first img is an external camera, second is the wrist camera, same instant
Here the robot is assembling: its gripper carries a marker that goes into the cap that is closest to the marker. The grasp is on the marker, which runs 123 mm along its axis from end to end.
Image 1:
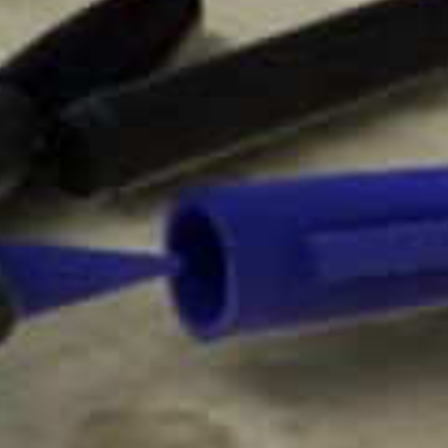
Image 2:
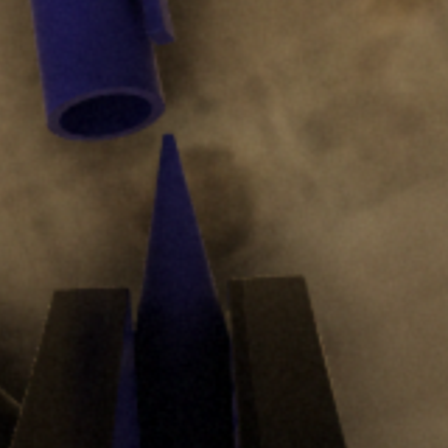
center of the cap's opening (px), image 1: (198, 267)
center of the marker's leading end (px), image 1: (181, 263)
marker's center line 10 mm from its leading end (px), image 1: (47, 278)
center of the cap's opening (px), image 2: (105, 115)
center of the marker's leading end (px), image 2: (168, 134)
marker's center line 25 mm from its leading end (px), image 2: (184, 400)
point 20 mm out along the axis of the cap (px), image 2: (139, 310)
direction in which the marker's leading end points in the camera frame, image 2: [-0.05, -0.97, 0.26]
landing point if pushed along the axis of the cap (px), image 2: (160, 91)
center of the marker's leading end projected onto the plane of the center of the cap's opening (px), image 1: (237, 256)
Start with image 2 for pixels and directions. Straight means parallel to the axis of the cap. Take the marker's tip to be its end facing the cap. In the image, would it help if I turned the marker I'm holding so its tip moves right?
No
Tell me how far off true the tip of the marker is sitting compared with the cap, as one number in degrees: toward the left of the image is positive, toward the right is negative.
-7°
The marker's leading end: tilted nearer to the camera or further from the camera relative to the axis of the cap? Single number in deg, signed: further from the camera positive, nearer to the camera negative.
-2
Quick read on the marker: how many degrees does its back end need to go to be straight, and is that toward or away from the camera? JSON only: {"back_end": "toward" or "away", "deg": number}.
{"back_end": "toward", "deg": 2}
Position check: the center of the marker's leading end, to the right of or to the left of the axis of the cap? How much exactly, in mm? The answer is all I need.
right, 5.6 mm
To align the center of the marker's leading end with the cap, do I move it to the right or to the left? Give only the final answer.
left
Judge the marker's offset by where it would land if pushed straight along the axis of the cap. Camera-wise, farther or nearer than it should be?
Nearer
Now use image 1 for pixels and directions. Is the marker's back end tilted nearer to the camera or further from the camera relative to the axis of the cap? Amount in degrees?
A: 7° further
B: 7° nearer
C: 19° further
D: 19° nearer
A
